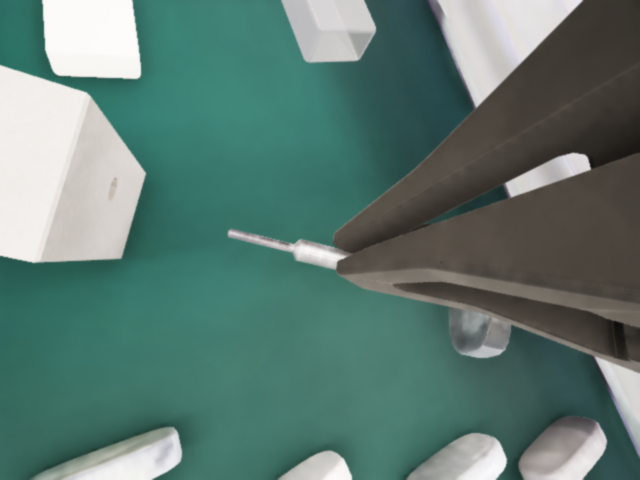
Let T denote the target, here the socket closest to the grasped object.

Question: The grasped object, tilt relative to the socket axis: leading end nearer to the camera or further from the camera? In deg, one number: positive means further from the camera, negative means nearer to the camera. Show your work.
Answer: If it were straight, the grasped object would be seen about 92° from end-on
It's seen about 91° from end-on
Its back end leans 92 - 91 = 1° nearer to the camera, so its leading end points further from the camera
Answer: 1
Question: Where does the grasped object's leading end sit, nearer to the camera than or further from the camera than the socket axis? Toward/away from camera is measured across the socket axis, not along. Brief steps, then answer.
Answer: Leading end at (228,232), socket at (113,189)
Gap along the axis ≈ 29.7 mm
Pushed straight in, it lands at (105,201)
Its miss has a component of 3.9 px nearer to the camera
Scale that way ≈ 1.06 px/mm
Offset = 3.9 / 1.06 = 3.7 mm
Answer: Nearer
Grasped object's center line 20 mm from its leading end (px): (301,250)
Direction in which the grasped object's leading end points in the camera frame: [-0.94, -0.24, -0.24]
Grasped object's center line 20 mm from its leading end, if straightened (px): (300,250)
